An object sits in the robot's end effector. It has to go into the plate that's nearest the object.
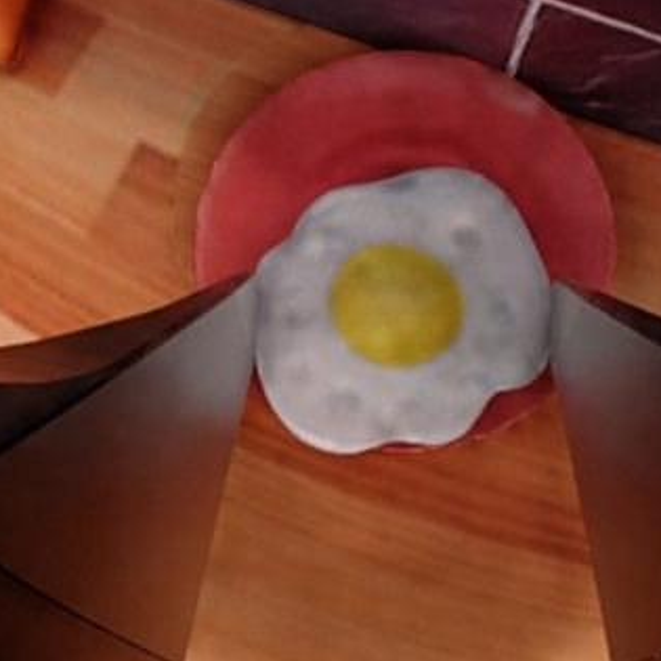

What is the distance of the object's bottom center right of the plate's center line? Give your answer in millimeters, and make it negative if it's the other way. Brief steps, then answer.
Bottom at [399, 309], plate at [411, 240]
Gap along the axis ≈ 19.4 mm
Pushed straight in, it lands at [396, 320]
Its miss has a component of 15.6 px left
Scale that way ≈ 4.58 px/mm
Offset = 15.6 / 4.58 = 3.4 mm
Answer: -3.4

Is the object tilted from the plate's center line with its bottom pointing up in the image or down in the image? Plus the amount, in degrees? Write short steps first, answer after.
Bottom at [399, 309]
10 mm back along its center line: [400, 303]
If it were straight, that would be at [400, 302]
The difference has a component of 0.6 px down in the image
At about 5.52 px/mm, that's 0.6 / 5.52 = 0.1 mm
Its top leans asin(0.1 / 10) = 1° that way, so its bottom points up in the image
Answer: 1° up

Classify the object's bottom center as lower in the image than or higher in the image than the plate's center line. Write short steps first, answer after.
Bottom at [399, 309], plate at [411, 240]
Gap along the axis ≈ 19.4 mm
Pushed straight in, it lands at [396, 320]
Its miss has a component of 79.6 px down in the image
Scale that way ≈ 4.42 px/mm
Offset = 79.6 / 4.42 = 18.0 mm
Answer: Lower

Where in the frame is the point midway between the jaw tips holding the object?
[401, 295]
